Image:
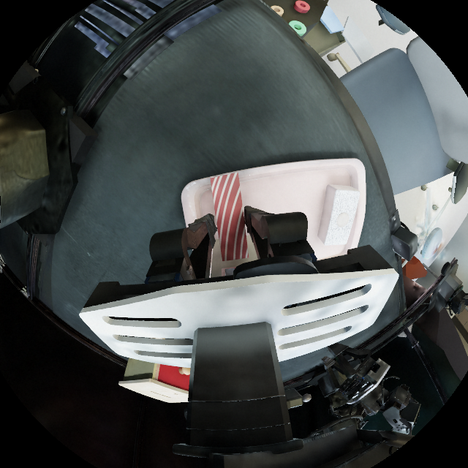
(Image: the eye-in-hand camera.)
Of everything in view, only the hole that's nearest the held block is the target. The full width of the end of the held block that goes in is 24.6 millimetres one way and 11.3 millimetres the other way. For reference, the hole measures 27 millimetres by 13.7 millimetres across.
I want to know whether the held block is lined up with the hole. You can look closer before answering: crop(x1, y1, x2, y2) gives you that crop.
crop(160, 170, 320, 330)
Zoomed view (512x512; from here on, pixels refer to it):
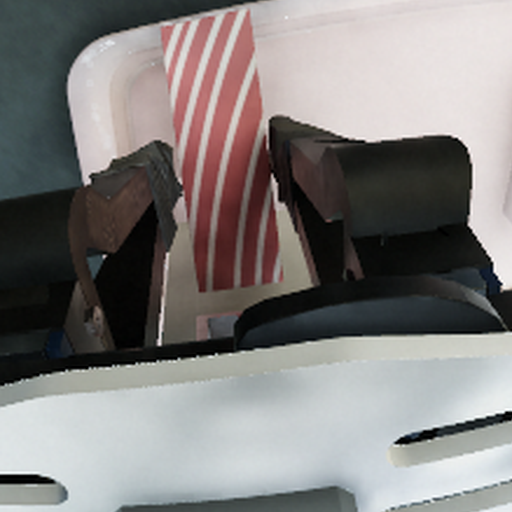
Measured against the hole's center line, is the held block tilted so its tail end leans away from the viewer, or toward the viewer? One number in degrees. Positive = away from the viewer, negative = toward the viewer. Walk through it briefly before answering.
If it were straight, the held block would be seen about 54° from end-on
It's seen about 71° from end-on
Its tail end leans 71 - 54 = 17° away from the viewer, so its leading end points toward the viewer
So: 17
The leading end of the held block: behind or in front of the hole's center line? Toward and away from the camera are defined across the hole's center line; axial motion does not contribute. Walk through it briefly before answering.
Leading end at x=241, y=281, hole at x=255, y=327
Gap along the axis ≈ 6.2 mm
Pushed straight in, it lands at x=243, y=298
Its miss has a component of 30.6 px away from the viewer
Scale that way ≈ 2.15 px/mm
Offset = 30.6 / 2.15 = 14.2 mm
So: Behind
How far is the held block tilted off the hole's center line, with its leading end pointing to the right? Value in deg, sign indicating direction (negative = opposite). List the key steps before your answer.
Leading end at x=241, y=281
50 mm back along its center line: x=215, y=111
If it were straight, that would be at x=219, y=121
The difference has a component of 2.6 px to the left
At about 3.77 px/mm, that's 2.6 / 3.77 = 0.7 mm
Its tail end leans asin(0.7 / 50) = 1° that way, so its leading end points to the right
So: 1
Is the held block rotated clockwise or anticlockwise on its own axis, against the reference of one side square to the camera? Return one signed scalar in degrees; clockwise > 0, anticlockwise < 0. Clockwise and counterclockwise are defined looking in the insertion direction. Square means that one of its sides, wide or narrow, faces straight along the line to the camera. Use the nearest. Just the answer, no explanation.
1
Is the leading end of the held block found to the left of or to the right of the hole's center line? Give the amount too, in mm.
Left, 2.3 mm
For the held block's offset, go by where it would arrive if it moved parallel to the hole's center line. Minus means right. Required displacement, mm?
-2.3 mm
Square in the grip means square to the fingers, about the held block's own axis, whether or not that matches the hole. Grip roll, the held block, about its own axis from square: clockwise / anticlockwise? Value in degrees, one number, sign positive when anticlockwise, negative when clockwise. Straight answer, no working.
1
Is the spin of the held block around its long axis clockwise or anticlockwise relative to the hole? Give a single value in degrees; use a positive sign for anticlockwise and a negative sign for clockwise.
1
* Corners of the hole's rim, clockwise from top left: x=207, y=318, x=299, y=306, x=306, y=337, x=207, y=349
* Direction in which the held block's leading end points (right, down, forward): [0.14, 0.97, 0.20]
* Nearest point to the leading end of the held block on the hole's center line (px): x=252, y=310
